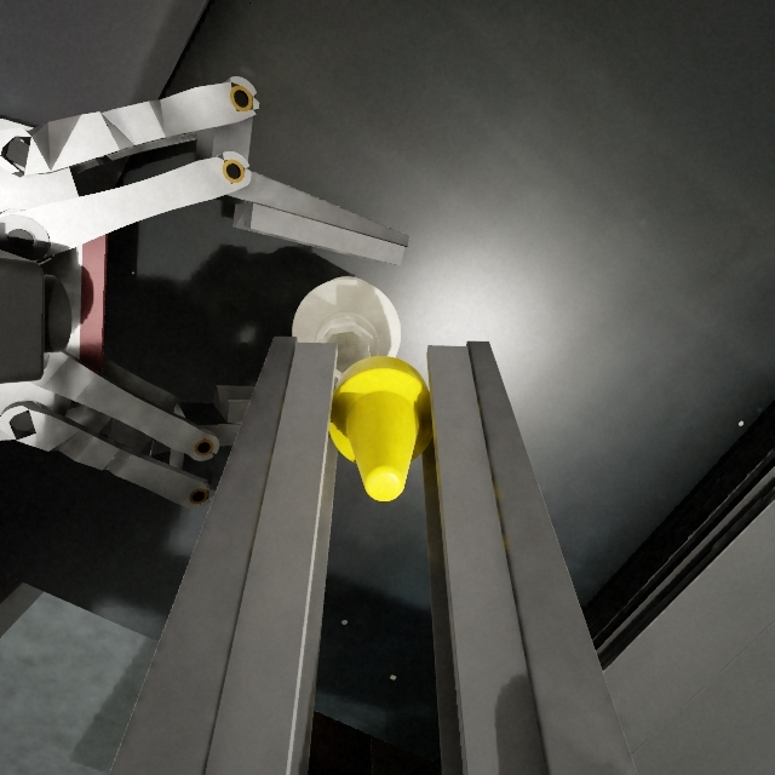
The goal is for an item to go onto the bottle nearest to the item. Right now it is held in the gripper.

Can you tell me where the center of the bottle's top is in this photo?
(346, 355)
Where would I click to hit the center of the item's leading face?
(381, 401)
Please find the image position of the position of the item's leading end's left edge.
(333, 402)
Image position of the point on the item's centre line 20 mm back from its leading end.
(382, 441)
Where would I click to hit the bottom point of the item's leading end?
(381, 445)
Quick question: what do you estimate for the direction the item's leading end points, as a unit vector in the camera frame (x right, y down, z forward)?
[-0.03, -0.29, 0.96]
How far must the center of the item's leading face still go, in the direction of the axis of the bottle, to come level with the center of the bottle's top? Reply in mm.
Can't tell exactly from nearly end-on: about 16 to 27 mm. A look from the side would settle it.
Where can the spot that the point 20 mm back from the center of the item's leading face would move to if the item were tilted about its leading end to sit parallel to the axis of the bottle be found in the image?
(390, 439)
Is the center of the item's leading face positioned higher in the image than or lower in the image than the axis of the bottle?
lower
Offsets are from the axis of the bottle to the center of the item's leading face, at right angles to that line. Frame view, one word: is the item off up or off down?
down
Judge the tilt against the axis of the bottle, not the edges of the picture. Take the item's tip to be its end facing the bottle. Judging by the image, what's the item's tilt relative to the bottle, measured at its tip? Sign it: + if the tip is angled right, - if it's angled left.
4°
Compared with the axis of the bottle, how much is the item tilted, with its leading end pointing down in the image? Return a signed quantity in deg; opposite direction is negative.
-1
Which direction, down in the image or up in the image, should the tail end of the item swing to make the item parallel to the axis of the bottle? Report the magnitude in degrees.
up, 1°
